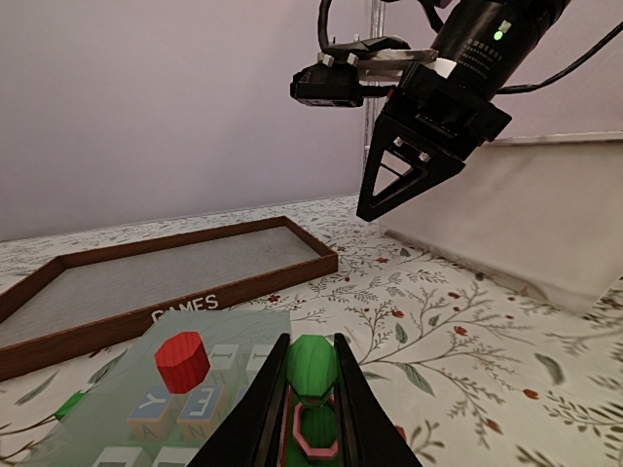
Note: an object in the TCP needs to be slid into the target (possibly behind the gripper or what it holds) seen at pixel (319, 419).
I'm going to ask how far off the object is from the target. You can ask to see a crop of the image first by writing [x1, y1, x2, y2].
[190, 217, 440, 467]
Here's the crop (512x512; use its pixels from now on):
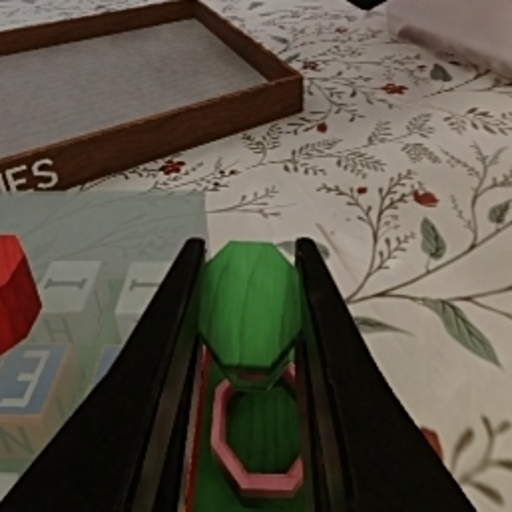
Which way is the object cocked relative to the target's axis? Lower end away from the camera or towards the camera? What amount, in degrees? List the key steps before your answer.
If it were straight, the object would be seen about 31° from end-on
It's seen about 7° from end-on
Its top leans 31 - 7 = 24° towards the camera, so its lower end points away from the camera
So: away, 24°
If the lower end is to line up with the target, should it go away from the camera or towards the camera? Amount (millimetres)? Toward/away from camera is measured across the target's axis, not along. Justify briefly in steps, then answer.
Lower end at (252, 345), target at (266, 415)
Gap along the axis ≈ 14.1 mm
Pushed straight in, it lands at (253, 373)
Its miss has a component of 42.1 px away from the camera
Scale that way ≈ 3.78 px/mm
Offset = 42.1 / 3.78 = 11.1 mm
So: towards, 11.1 mm
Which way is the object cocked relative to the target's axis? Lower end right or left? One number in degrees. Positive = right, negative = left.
0
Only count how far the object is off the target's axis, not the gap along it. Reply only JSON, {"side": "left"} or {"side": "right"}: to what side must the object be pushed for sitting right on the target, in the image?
{"side": "right"}
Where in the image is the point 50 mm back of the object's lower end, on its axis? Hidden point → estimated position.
(249, 312)
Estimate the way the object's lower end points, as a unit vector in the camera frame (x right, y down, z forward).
[0.02, 0.69, 0.73]
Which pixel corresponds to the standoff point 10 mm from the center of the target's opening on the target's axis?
(265, 394)
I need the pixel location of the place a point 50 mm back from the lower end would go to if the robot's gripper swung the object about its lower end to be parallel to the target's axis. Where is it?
(244, 223)
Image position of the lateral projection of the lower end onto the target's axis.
(264, 386)
